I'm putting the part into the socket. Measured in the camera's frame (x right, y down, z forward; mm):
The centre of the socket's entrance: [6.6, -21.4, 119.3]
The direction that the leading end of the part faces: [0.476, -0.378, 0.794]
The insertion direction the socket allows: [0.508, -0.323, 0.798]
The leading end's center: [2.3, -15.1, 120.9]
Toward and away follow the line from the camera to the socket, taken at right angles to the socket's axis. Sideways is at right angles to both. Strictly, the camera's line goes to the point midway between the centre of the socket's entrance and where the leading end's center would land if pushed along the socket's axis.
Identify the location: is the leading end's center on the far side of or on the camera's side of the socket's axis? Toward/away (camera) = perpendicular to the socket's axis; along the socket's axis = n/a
Far side
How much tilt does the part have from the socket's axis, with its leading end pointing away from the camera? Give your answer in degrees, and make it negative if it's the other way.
+1
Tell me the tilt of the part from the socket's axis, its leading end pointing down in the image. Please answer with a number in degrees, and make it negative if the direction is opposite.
-4
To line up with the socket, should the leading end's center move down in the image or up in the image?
Up
